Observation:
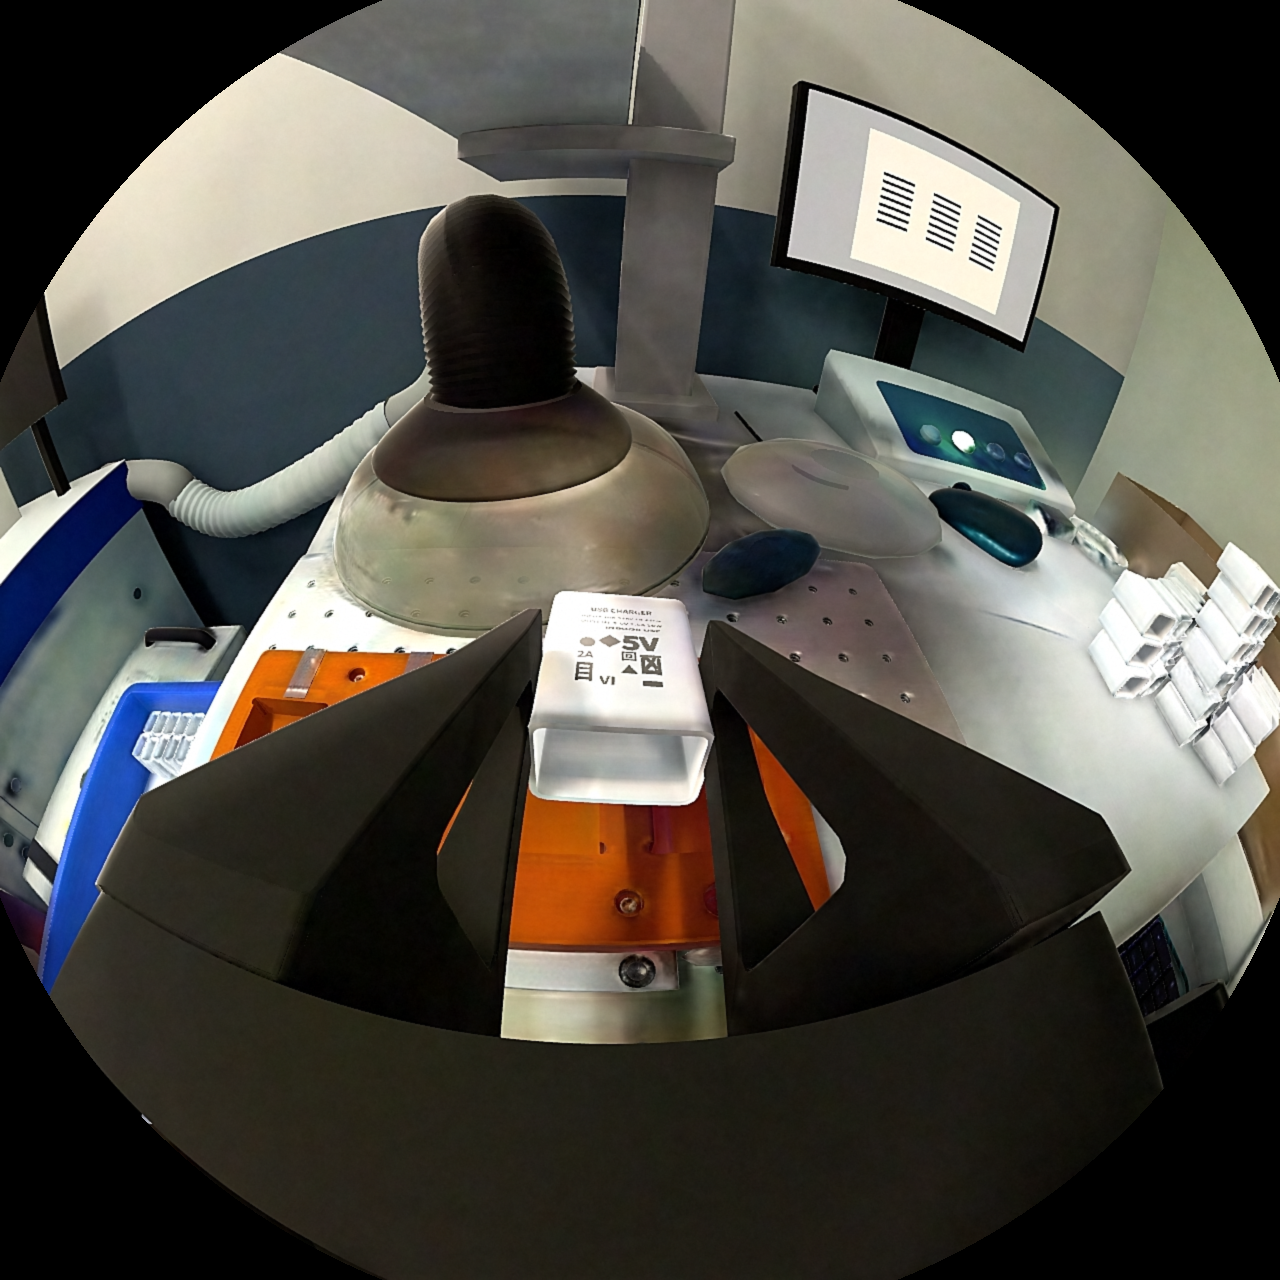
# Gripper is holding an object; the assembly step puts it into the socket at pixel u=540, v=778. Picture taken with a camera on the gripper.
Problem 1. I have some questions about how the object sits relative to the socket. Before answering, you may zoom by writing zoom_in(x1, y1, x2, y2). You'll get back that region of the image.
zoom_in(380, 540, 850, 1010)
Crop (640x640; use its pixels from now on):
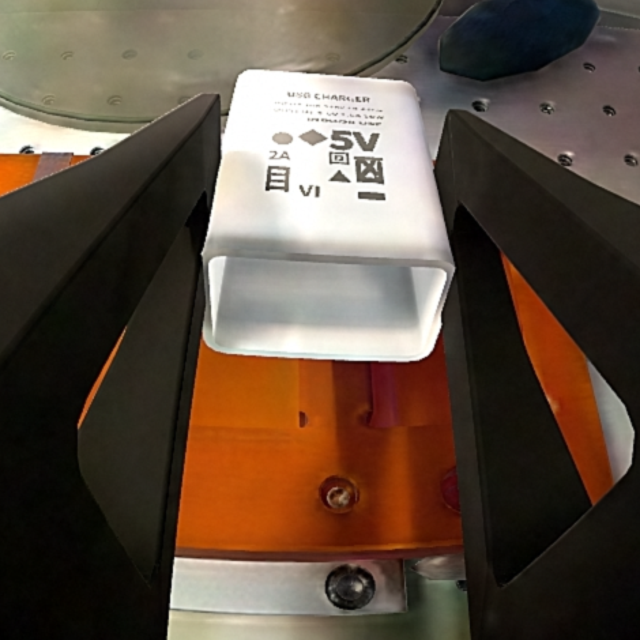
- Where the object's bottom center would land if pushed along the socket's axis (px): (314, 333)
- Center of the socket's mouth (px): (218, 324)
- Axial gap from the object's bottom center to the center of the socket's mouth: 32.4 mm
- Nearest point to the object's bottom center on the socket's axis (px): (199, 240)
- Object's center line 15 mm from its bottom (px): (325, 185)
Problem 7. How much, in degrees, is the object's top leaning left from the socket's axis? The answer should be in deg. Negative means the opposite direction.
-4.1
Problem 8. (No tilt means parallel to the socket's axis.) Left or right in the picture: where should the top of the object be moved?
Left
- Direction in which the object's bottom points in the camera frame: [-0.11, 0.80, 0.59]
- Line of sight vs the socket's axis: 28.1 degrees
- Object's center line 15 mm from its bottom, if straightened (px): (320, 196)
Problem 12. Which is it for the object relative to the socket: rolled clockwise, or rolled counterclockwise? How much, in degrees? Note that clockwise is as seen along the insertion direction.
1.2 degrees clockwise
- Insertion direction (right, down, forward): [-0.07, 0.70, 0.71]
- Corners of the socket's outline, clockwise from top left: (147, 234), (306, 238), (307, 429), (118, 420)
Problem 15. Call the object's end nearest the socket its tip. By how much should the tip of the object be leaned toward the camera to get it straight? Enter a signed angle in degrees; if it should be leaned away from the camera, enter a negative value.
-8.8°
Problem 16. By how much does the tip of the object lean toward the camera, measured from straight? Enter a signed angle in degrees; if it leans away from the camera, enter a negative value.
8.8°
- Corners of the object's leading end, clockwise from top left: (237, 161), (398, 172), (424, 361), (209, 352)
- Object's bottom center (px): (317, 250)
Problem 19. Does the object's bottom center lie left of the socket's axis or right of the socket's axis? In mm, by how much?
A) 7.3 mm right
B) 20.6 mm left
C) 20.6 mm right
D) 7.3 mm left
C
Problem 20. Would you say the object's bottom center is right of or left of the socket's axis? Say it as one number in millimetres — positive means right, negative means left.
20.6
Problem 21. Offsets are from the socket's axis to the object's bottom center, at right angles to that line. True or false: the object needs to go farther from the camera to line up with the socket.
True
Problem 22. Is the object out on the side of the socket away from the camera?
No
